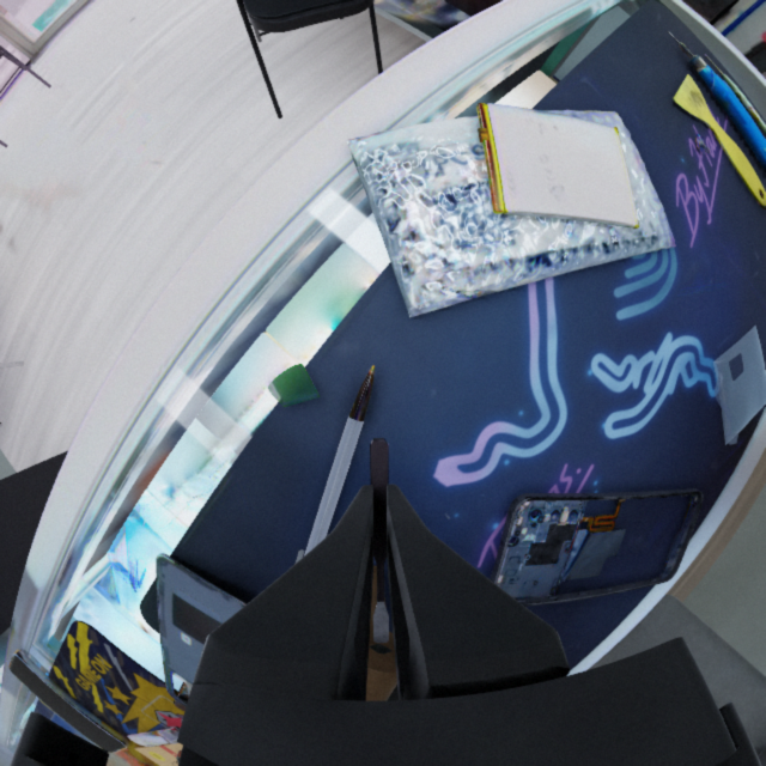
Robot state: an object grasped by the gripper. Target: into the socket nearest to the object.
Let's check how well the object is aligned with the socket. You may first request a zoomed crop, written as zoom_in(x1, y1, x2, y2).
zoom_in(330, 590, 450, 710)
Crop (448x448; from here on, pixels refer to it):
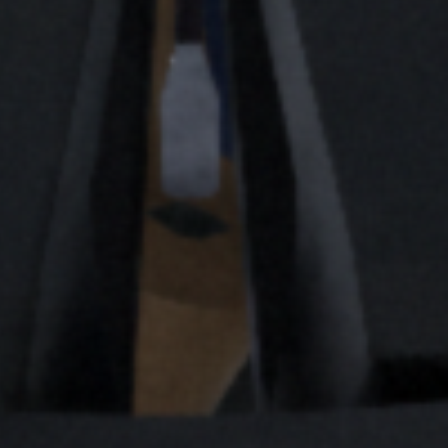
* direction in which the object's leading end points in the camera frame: [0.00, 0.98, 0.17]
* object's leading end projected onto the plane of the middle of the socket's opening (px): (185, 207)
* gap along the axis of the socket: 2 mm
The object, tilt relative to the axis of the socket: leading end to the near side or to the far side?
far side
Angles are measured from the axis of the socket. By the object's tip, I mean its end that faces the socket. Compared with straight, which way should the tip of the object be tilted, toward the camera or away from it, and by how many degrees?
Toward the camera, 10°
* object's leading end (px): (190, 197)
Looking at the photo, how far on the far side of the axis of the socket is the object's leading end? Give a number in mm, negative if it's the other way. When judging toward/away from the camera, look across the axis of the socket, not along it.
2
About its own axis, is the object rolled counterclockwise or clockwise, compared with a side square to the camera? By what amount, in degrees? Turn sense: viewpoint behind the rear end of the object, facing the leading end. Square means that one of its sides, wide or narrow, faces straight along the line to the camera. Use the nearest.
Hard to tell from this view: probably between 4° clockwise and 25° counterclockwise. A closer look or another angle would help.
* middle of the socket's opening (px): (188, 220)
